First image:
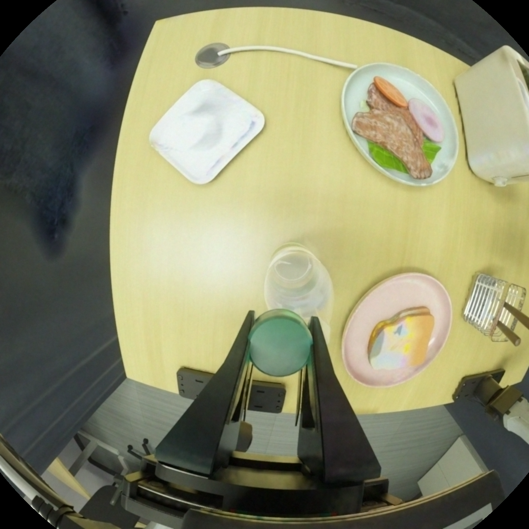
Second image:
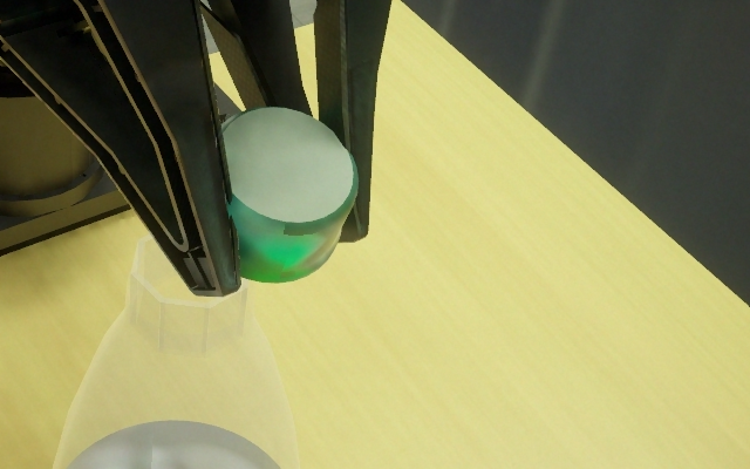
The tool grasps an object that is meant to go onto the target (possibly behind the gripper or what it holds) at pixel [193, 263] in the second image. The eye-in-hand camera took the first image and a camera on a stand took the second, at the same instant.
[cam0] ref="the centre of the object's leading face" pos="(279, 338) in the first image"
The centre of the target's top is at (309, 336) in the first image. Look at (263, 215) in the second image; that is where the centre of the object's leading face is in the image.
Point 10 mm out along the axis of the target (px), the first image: (311, 345)
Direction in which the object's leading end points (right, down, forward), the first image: [0.04, 0.07, 1.00]
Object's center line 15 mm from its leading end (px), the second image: (281, 174)
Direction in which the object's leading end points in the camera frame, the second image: [-0.29, 0.53, 0.80]
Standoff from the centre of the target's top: 6 mm
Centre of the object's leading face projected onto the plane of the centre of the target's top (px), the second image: (261, 235)
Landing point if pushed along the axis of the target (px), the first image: (279, 333)

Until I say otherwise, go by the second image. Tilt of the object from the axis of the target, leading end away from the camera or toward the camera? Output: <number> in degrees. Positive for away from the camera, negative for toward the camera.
12

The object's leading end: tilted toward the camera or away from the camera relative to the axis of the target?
Away

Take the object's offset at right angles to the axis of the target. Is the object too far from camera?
Yes

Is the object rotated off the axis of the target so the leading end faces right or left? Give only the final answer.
Left

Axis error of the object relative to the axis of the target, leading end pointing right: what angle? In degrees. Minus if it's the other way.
-9

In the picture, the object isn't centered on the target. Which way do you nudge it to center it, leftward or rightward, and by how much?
Leftward, 13 mm

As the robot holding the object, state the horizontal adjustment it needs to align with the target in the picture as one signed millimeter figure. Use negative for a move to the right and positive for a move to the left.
+13 mm

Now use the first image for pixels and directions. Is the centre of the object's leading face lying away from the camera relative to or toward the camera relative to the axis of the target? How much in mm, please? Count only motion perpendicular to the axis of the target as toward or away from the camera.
Toward, 4 mm
